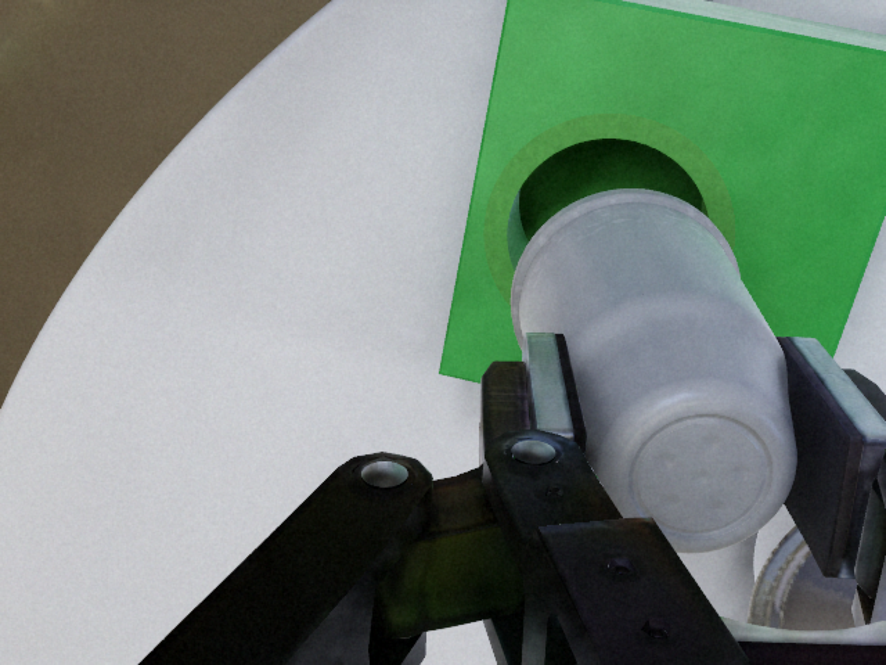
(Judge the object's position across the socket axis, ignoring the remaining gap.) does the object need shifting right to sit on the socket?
no
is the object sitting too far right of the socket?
yes
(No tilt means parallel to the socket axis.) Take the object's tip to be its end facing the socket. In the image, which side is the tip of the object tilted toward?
Left
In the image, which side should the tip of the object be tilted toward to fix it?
Right
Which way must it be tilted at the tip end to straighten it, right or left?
right
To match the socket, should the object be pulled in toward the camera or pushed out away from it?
Pulled in
